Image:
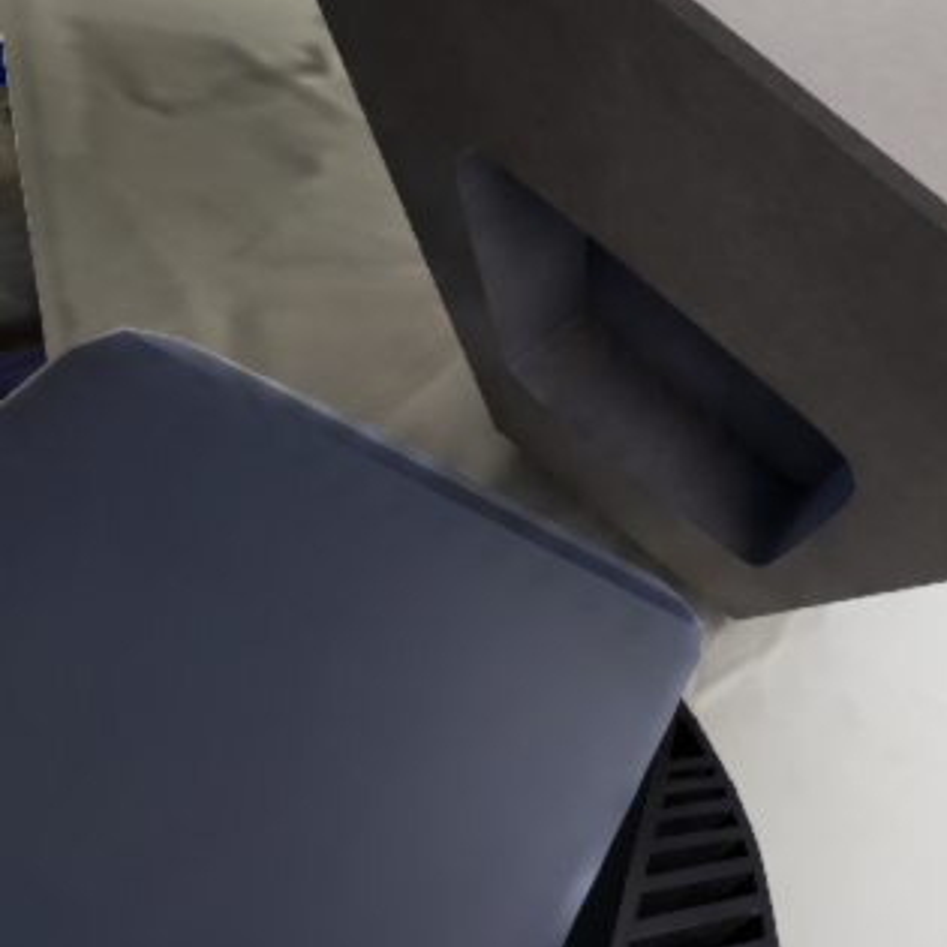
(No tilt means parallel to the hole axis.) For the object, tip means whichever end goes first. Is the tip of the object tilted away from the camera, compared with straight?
No
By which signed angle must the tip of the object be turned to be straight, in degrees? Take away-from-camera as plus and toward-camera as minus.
+8°
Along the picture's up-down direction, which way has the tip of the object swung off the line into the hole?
Upward
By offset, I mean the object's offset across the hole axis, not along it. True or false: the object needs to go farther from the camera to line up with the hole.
False
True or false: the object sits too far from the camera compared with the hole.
True
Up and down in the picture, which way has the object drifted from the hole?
Up
